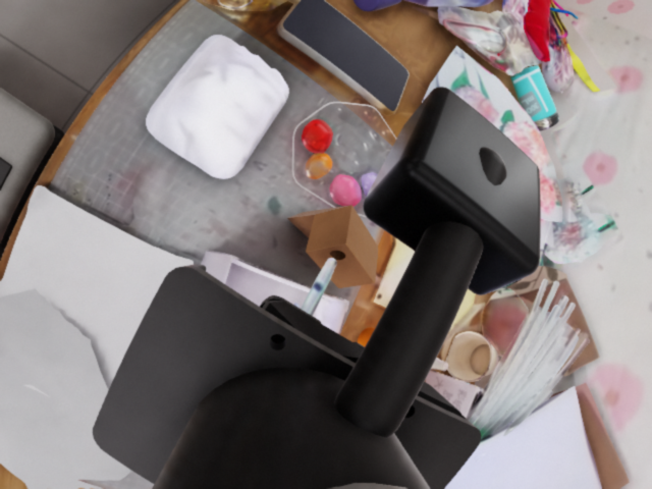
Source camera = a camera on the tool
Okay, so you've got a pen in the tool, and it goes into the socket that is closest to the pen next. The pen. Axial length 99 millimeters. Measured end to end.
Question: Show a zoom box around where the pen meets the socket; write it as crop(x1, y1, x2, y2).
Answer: crop(260, 220, 370, 330)
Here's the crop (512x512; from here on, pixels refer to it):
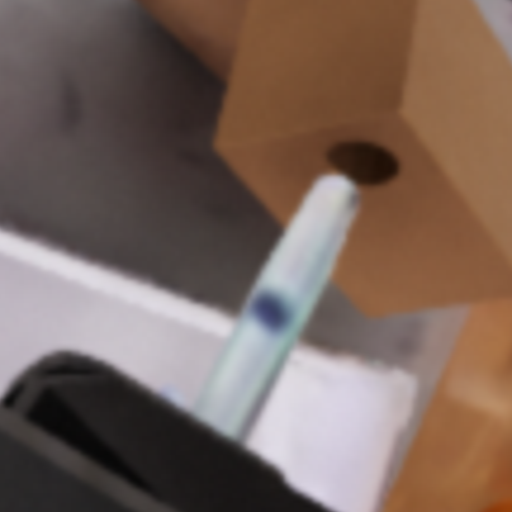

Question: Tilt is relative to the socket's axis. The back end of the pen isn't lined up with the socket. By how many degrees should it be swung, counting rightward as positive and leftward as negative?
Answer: +13°

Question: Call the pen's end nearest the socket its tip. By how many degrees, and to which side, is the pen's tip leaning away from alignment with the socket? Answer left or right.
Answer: 13 degrees, right

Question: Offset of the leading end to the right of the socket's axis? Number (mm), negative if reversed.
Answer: -2.3

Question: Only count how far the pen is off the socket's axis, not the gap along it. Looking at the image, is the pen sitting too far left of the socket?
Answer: Yes

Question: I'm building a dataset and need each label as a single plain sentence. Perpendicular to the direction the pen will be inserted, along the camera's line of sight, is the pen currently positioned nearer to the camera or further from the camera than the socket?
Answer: It is positioned nearer to the camera.

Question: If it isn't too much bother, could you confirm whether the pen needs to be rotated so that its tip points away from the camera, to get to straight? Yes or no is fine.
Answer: No

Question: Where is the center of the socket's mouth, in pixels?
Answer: x=361, y=163

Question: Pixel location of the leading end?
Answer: x=341, y=185

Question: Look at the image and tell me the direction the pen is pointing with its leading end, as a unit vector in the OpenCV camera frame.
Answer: [0.38, -0.69, 0.61]

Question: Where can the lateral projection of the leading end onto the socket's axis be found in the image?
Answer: x=354, y=204

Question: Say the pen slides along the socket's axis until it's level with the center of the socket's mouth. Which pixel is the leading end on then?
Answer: x=349, y=144
